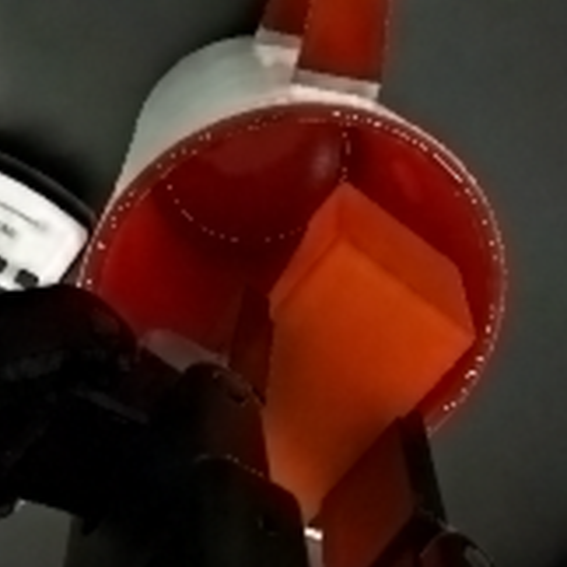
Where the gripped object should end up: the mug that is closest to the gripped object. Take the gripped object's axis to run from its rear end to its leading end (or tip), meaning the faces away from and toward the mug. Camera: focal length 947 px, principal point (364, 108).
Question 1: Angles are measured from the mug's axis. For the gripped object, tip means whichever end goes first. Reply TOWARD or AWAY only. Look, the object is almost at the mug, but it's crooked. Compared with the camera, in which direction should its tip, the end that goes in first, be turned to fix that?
TOWARD

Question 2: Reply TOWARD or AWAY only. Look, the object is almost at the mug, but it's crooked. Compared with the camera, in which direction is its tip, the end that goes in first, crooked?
AWAY

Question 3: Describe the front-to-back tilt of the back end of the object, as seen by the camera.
Leaning toward the camera

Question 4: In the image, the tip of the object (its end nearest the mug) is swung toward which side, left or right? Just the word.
right

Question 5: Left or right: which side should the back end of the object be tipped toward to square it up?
Right
